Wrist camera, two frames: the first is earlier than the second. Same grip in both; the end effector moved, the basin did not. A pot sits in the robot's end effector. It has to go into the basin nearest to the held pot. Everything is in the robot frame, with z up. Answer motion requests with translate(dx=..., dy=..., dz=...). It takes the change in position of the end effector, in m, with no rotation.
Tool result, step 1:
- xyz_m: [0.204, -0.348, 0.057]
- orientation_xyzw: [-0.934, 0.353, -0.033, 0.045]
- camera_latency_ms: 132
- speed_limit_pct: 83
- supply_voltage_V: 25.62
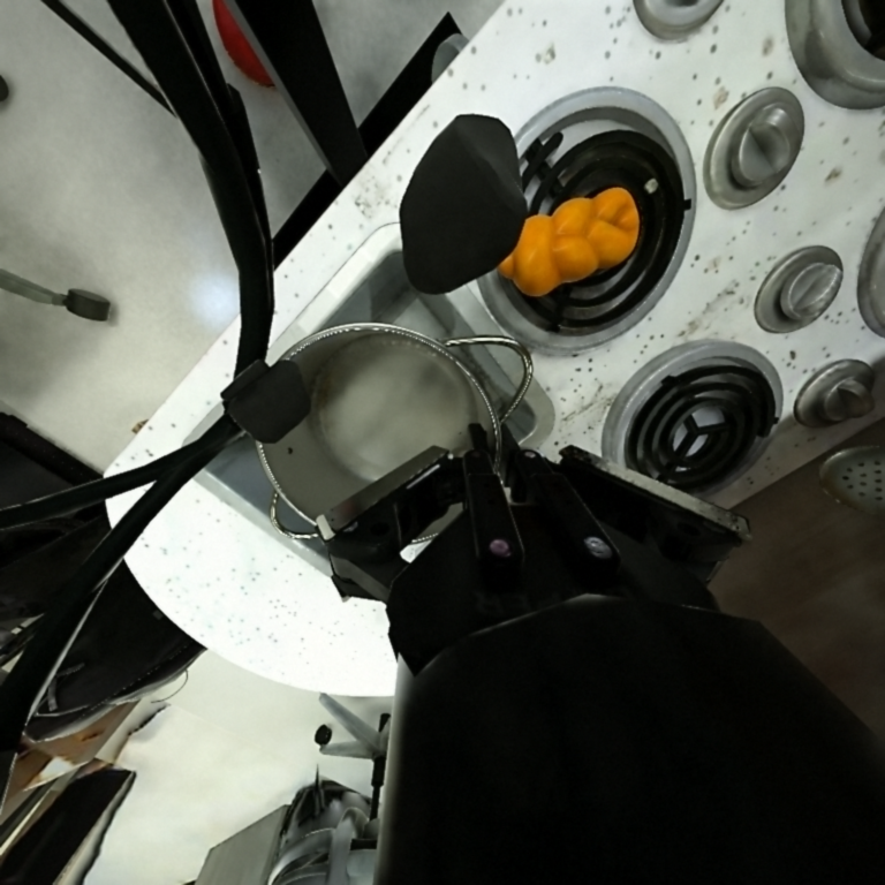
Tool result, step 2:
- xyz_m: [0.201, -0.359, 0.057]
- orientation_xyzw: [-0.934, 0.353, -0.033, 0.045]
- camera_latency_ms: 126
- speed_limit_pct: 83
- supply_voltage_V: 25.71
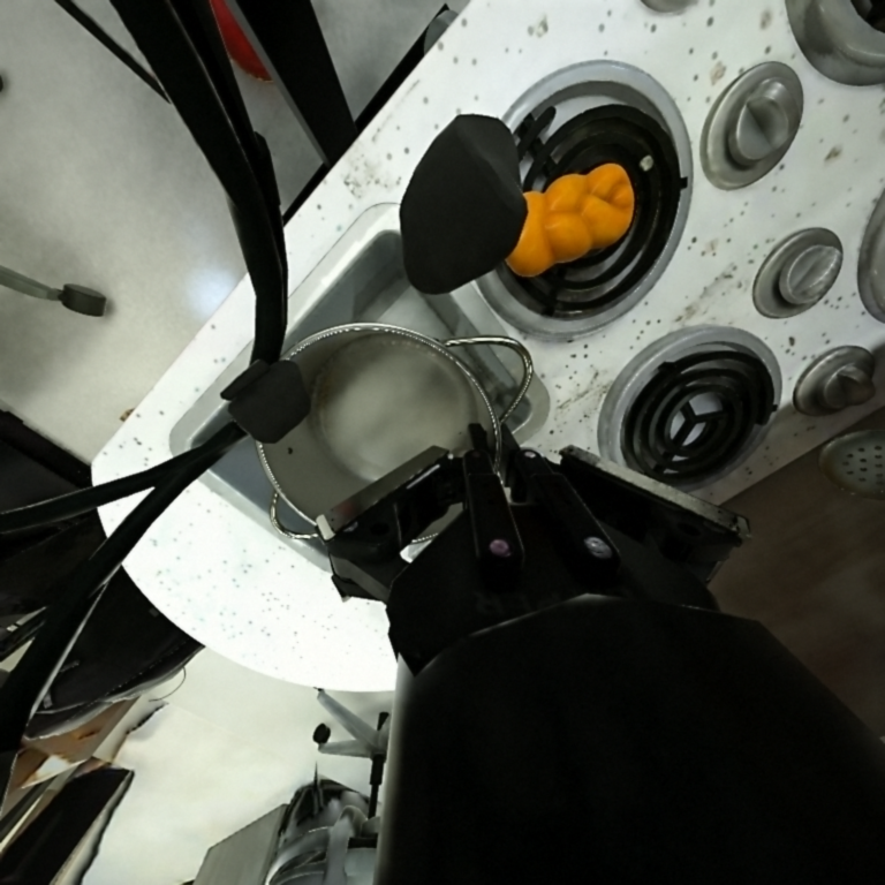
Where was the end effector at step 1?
[0.204, -0.348, 0.057]
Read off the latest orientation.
[-0.934, 0.353, -0.033, 0.045]
